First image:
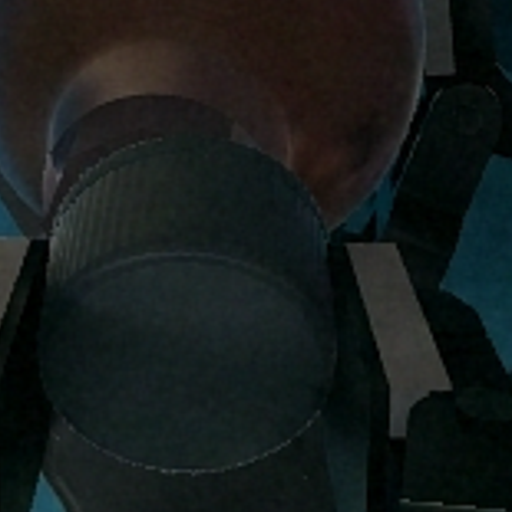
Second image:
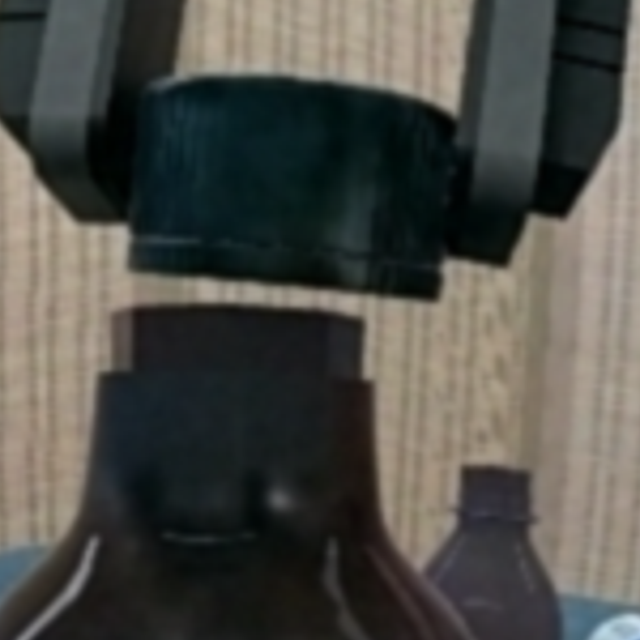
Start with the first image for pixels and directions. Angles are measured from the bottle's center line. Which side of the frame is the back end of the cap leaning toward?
Right

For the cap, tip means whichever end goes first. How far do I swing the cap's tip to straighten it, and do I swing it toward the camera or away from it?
5.8°, away from the camera

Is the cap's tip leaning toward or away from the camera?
It's leaning toward the camera.

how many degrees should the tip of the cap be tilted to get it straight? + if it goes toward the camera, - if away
-5.8°

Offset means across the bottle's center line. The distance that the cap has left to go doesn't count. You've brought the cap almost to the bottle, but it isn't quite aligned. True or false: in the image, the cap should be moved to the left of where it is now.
True

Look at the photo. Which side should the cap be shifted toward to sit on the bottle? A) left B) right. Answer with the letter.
A

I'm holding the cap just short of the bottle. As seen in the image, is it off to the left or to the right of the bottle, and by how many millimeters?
To the right, 4.3 mm
